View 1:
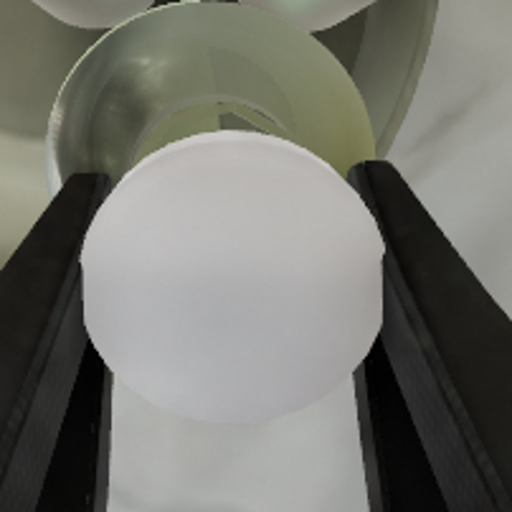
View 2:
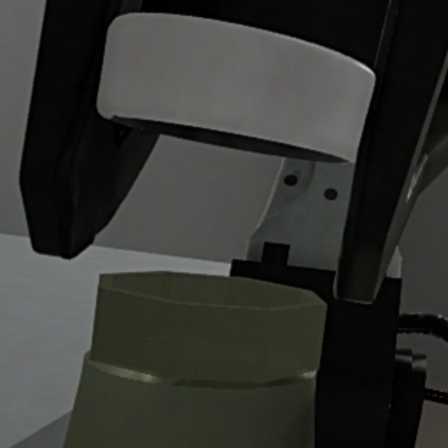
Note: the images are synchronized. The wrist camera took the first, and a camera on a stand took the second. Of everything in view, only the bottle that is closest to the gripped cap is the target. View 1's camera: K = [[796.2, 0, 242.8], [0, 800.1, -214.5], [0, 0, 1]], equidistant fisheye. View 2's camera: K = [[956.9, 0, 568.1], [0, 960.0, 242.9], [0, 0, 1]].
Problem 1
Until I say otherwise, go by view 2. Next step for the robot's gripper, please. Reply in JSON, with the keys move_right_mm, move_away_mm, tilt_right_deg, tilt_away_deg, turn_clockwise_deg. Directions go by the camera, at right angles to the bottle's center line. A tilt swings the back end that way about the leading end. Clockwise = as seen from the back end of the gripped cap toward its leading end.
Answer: {"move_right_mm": -0.3, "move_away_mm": -6.2, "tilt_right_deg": -2, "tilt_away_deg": -4, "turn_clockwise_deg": 0}
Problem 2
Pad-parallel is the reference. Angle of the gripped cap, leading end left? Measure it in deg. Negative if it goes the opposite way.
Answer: -1
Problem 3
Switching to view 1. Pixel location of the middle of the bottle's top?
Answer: (220, 195)
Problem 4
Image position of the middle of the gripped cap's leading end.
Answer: (232, 263)
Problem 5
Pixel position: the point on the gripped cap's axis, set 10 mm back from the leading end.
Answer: (234, 288)
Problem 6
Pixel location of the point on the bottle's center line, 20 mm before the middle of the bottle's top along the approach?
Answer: (227, 214)
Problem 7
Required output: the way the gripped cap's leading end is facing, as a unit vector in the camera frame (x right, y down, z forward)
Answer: [-0.03, 0.32, 0.95]
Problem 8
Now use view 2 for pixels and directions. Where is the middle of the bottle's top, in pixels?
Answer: (214, 288)
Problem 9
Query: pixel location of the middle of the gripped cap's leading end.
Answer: (234, 142)
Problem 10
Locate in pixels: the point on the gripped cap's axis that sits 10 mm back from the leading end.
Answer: (248, 61)
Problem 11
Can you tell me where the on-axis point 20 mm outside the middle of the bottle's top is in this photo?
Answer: (235, 117)
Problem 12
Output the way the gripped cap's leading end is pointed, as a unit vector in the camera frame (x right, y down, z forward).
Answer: [-0.16, 0.99, -0.02]
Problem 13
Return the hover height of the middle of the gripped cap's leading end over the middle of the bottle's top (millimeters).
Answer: 17.0
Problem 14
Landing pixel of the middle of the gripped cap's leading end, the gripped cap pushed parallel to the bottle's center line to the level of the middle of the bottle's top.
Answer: (217, 281)
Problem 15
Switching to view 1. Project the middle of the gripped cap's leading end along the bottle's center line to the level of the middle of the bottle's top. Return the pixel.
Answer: (225, 239)
